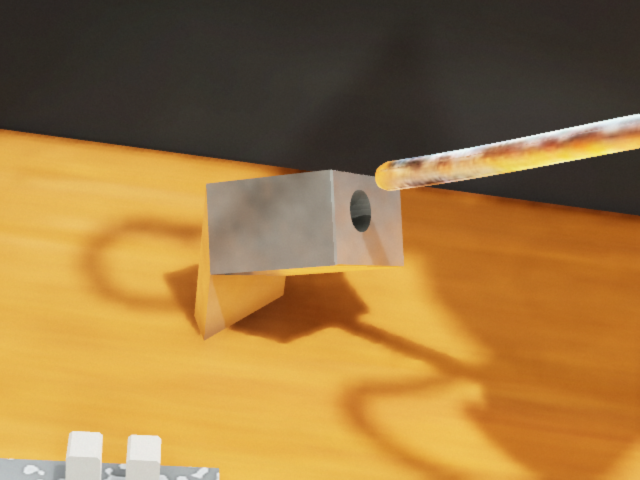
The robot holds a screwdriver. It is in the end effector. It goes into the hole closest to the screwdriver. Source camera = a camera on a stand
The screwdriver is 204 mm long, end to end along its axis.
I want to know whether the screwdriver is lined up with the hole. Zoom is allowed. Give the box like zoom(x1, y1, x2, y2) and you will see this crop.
zoom(270, 70, 470, 270)
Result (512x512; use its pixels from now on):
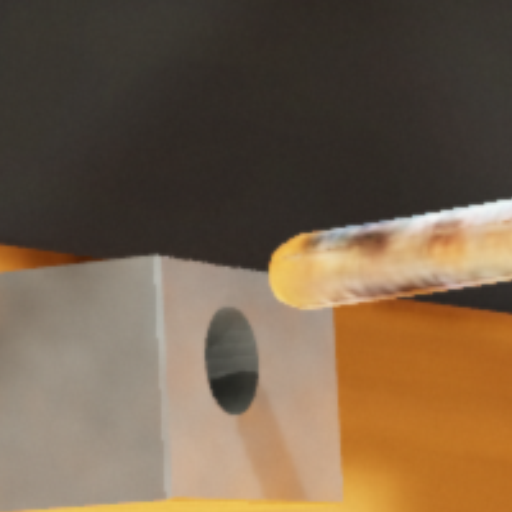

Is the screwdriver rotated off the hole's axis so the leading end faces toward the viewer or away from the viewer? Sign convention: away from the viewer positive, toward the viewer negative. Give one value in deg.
+11

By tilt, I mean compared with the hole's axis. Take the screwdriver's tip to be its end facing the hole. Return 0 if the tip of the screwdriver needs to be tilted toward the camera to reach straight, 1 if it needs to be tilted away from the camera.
0

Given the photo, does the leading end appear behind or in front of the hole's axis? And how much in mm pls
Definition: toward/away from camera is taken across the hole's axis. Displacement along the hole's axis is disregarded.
In front, 7.0 mm

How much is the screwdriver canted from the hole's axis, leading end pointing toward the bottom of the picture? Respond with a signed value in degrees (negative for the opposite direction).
+1

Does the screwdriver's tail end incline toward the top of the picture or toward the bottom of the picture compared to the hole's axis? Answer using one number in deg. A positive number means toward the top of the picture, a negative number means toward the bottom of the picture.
+1

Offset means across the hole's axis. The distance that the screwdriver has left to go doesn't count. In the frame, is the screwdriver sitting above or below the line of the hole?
Above

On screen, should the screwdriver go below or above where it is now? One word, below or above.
below

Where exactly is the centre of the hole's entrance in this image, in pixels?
(232, 360)

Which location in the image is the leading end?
(285, 274)

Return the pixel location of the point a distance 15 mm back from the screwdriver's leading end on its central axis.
(425, 256)

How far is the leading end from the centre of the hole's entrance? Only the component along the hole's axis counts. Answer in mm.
9.8 mm

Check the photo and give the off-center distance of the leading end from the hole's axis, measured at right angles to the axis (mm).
10.0 mm
